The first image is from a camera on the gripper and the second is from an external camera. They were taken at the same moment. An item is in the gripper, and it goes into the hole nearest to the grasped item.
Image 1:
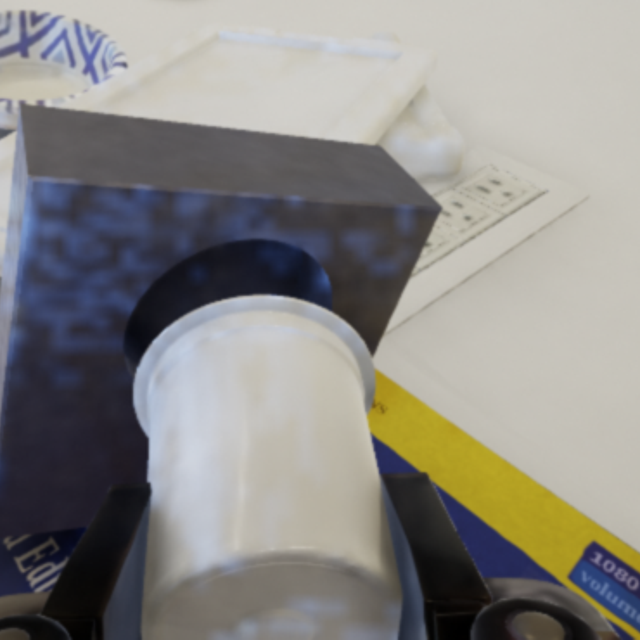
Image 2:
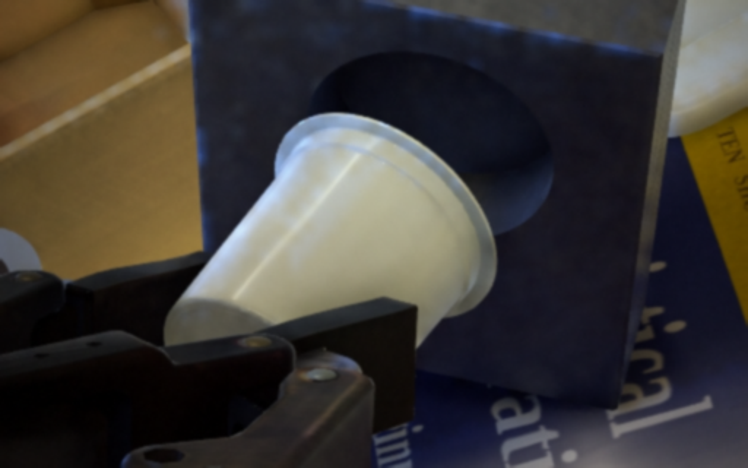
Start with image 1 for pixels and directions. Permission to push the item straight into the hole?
Not yet. Tilt the item's back end 13° right and 9° away from the camera, pivoting on its leading end. Move the item 0.9 mm right and 4.0 mm away from the camera. Then push it straight in.
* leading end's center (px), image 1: [255, 393]
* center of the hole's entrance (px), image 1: [232, 330]
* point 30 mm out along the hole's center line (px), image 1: [278, 434]
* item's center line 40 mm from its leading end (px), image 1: [271, 590]
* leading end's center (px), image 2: [385, 216]
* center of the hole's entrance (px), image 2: [428, 149]
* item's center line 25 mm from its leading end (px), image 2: [314, 302]
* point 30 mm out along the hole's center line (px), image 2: [388, 260]
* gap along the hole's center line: 22.1 mm
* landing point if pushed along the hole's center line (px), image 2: [414, 135]
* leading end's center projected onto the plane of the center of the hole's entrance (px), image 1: [224, 320]
